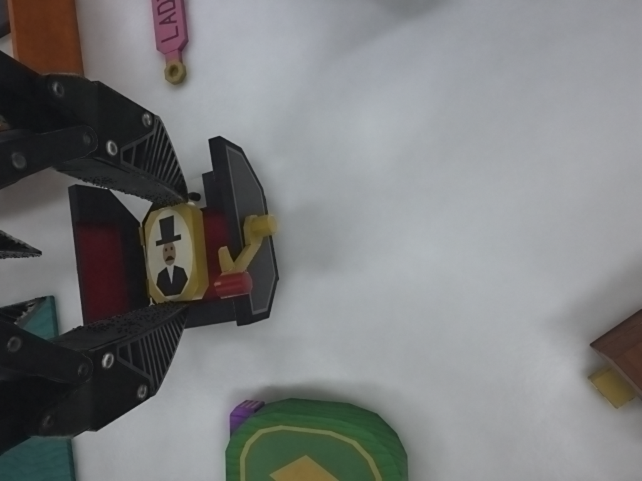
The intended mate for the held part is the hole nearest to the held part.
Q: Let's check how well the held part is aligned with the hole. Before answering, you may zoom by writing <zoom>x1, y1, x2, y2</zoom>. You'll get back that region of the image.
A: <zoom>100, 160, 300, 360</zoom>
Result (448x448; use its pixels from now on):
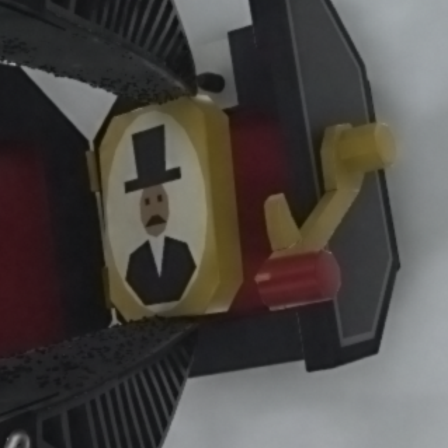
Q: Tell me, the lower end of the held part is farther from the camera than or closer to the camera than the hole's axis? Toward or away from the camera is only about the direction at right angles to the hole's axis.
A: Closer
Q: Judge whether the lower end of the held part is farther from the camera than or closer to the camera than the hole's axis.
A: Closer
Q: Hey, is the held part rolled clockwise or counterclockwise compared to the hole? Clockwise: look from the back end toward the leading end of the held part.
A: Clockwise
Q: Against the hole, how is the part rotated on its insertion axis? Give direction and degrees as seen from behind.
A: Clockwise 2°
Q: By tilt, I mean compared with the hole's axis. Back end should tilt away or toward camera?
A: toward
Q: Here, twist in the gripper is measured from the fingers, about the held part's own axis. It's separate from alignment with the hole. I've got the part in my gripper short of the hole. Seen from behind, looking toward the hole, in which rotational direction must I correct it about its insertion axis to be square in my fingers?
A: Clockwise
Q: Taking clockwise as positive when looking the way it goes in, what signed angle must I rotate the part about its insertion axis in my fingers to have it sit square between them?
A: 9°
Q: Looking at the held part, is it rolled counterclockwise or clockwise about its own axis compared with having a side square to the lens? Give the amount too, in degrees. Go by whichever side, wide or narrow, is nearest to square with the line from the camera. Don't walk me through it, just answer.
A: 9° counterclockwise
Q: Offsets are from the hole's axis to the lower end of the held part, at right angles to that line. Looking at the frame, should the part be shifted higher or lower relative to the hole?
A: Lower
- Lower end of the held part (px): (181, 210)
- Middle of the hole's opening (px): (225, 216)
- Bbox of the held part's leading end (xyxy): [122, 89, 247, 323]
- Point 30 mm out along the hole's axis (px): (140, 216)
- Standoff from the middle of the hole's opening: 18.9 mm
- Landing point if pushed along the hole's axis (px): (231, 211)
